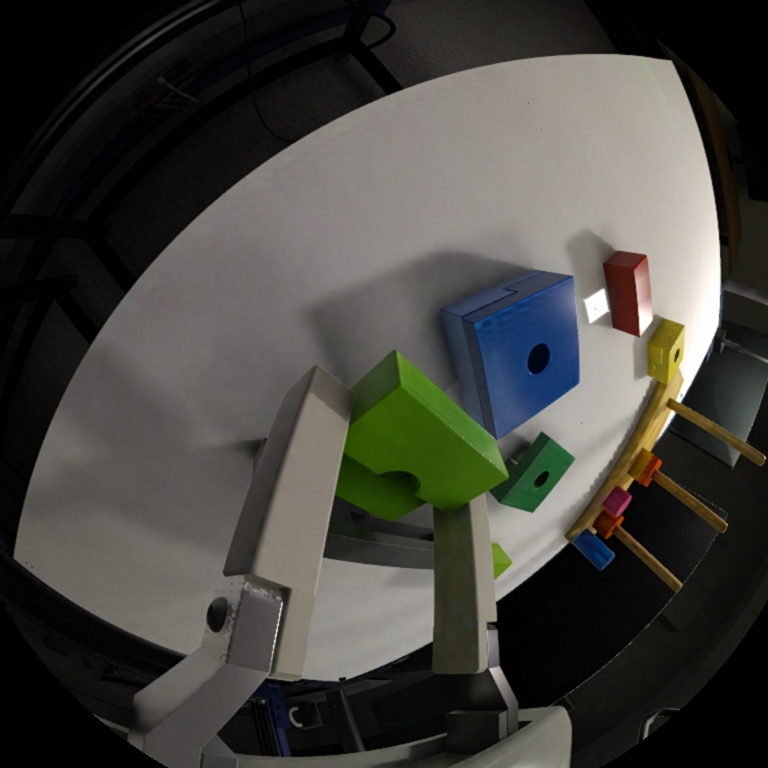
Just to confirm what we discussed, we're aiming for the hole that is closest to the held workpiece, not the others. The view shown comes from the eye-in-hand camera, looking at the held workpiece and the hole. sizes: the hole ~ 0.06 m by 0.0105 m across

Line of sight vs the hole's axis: 60 degrees
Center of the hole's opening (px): [402, 529]

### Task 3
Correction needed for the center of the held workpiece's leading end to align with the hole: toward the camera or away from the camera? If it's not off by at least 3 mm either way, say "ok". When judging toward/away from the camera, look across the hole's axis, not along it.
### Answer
Away

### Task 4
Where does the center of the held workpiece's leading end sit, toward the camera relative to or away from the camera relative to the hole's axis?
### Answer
Toward
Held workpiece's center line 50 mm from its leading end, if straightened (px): [408, 393]
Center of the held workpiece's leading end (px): [342, 489]

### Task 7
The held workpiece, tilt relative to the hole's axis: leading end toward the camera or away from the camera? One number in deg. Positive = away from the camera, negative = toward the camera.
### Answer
+10

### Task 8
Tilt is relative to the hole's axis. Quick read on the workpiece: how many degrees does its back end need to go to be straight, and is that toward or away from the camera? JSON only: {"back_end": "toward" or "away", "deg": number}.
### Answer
{"back_end": "away", "deg": 10}

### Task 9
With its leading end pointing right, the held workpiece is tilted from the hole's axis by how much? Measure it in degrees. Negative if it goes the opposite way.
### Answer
-18

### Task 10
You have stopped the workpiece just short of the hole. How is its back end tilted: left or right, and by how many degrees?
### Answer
Right, 18°

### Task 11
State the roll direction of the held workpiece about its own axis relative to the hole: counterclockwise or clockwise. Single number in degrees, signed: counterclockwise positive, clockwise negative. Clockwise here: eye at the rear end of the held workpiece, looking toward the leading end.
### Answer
-6

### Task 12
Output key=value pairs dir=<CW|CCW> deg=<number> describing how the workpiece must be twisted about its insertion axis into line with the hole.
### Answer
dir=CCW deg=6
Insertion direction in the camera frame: [-0.54, 0.83, 0.16]
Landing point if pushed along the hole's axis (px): [330, 505]
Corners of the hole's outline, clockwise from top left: [349, 511], [438, 529], [446, 543], [355, 527]
